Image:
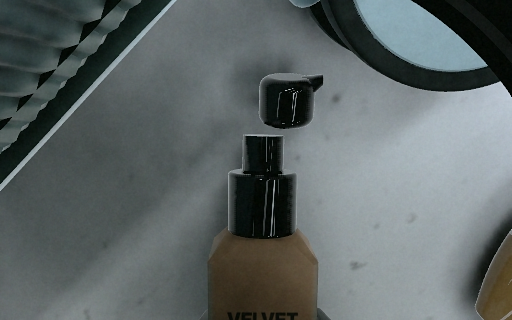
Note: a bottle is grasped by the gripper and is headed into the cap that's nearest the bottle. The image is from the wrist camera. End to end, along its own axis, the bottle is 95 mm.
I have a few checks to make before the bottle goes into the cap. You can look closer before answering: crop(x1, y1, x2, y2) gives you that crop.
crop(180, 70, 360, 250)
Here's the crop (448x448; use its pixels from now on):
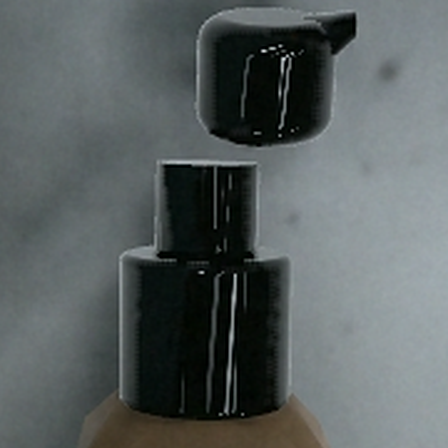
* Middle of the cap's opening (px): [262, 132]
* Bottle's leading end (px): [207, 162]
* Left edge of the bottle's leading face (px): [156, 161]
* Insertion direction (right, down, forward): [0.02, -0.94, -0.35]
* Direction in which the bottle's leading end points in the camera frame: [0.01, -1.00, -0.10]
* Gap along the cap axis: 3.2 mm
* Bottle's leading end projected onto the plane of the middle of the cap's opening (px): [208, 134]

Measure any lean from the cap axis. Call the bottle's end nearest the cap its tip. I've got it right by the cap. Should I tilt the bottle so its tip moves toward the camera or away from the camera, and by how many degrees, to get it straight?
Tip toward the camera, 15°

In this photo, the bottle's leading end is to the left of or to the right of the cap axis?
Left

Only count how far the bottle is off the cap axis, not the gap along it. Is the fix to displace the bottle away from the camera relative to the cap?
Yes

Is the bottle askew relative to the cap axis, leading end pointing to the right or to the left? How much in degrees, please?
Left, 1 degree
